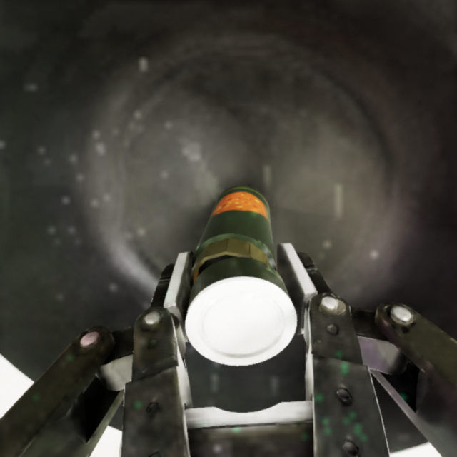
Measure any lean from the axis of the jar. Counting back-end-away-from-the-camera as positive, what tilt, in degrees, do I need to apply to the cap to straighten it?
6 degrees

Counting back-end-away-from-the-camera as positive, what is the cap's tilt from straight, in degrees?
-6 degrees

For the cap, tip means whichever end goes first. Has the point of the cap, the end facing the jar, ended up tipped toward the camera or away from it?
Away from it

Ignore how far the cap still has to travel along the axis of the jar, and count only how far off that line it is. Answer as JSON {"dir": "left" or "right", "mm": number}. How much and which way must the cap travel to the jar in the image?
{"dir": "left", "mm": 3.8}

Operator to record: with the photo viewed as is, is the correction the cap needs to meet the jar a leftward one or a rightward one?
Leftward

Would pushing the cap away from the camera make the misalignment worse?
Yes

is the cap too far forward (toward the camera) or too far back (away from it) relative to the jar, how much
too far back, 1.9 mm

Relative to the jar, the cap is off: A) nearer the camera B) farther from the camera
B

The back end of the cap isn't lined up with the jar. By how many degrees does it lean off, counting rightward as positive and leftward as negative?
+8°
